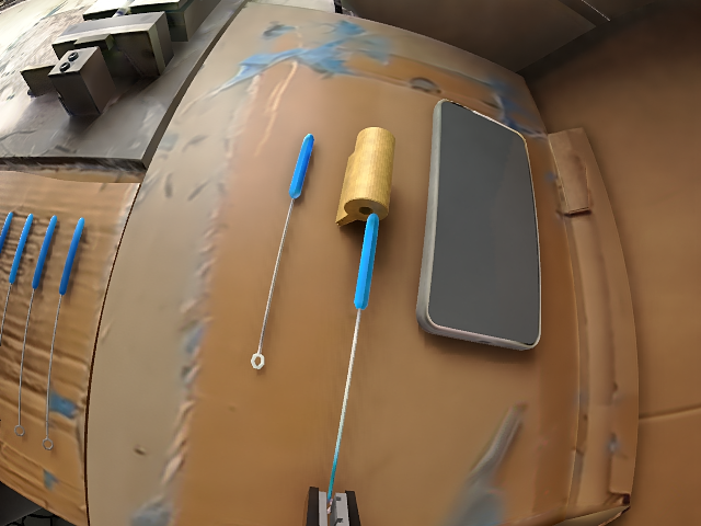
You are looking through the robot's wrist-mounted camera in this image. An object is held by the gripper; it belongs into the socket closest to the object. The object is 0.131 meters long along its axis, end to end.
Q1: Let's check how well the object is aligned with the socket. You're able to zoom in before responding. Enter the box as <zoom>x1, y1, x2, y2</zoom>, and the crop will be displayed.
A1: <zoom>320, 180, 430, 290</zoom>
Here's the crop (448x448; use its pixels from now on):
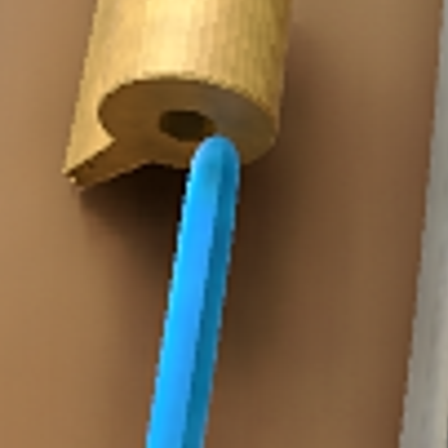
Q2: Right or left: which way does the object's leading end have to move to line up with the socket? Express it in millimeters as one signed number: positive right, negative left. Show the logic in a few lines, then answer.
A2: Leading end at (219, 142), socket at (186, 125)
Gap along the axis ≈ 1.4 mm
Pushed straight in, it lands at (220, 132)
Its miss has a component of 35.2 px right
Scale that way ≈ 8.7 px/mm
Offset = 35.2 / 8.7 = 4.0 mm
Final answer: -4.0
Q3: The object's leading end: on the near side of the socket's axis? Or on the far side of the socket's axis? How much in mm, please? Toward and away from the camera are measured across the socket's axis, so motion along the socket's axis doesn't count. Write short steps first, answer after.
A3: Leading end at (219, 142), socket at (186, 125)
Gap along the axis ≈ 1.4 mm
Pushed straight in, it lands at (220, 132)
Its miss has a component of 1.2 px to the far side
Scale that way ≈ 4.36 px/mm
Offset = 1.2 / 4.36 = 0.3 mm
Final answer: far side, 0.3 mm
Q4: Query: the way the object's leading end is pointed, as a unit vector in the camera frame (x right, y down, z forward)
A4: [0.16, -0.91, 0.38]
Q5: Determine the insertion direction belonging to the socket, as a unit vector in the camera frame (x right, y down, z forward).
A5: [0.15, -0.92, 0.35]
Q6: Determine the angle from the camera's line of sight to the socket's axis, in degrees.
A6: 60 deg
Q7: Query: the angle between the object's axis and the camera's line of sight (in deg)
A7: 58 deg
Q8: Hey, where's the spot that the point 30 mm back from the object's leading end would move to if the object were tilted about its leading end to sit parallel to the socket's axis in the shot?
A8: (184, 388)
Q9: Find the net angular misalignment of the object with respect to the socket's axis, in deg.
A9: 2 deg
